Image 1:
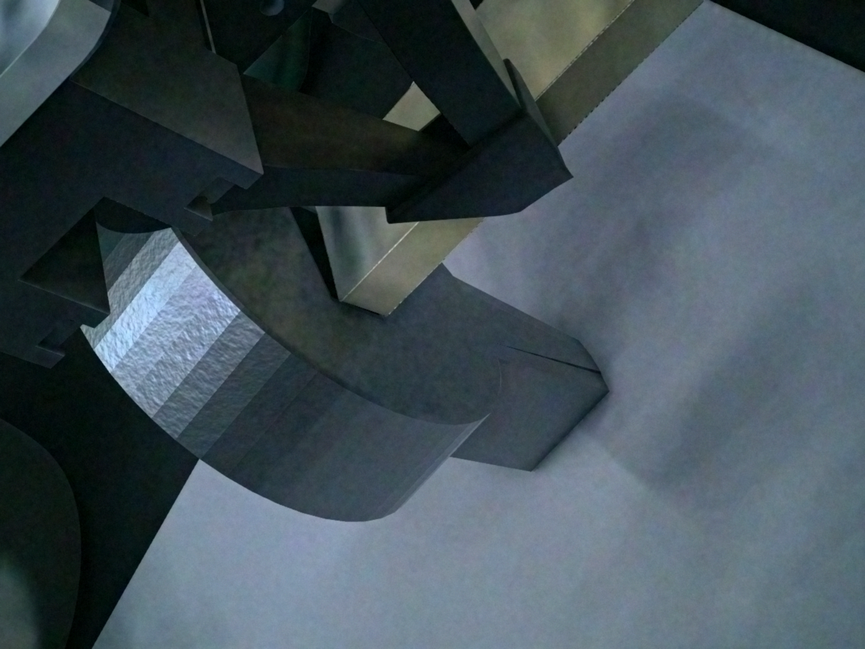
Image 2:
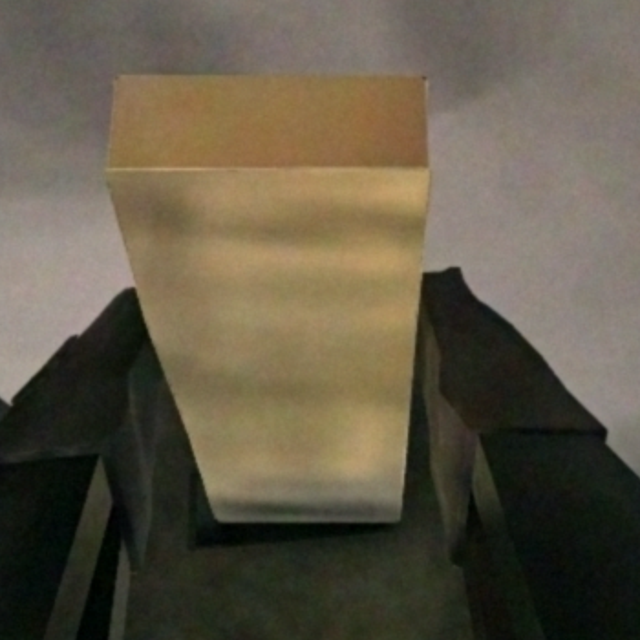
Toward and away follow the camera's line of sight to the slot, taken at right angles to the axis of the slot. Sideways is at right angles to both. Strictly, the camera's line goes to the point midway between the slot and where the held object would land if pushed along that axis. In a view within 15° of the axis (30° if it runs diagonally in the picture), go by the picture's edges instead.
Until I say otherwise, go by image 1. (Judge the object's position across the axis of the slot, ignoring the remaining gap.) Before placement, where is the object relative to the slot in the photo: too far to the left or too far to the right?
It's too far to the right.

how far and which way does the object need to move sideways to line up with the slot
2.2 mm left

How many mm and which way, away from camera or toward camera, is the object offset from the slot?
2.5 mm toward the camera.

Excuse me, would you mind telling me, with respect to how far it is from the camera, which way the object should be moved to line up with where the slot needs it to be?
Farther from the camera

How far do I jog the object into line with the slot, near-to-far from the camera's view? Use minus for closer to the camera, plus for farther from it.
+2.5 mm

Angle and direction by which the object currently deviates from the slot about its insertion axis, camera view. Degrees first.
2° clockwise

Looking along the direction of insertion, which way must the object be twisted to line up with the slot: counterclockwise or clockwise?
counterclockwise

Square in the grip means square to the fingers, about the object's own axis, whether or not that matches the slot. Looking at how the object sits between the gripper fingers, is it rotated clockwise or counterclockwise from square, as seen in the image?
Clockwise

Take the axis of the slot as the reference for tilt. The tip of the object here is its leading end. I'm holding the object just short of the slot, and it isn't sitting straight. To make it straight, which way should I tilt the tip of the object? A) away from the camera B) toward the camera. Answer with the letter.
B

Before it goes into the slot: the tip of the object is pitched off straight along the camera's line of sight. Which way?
Away from the lens

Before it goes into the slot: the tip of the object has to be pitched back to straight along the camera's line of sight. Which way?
Toward the lens
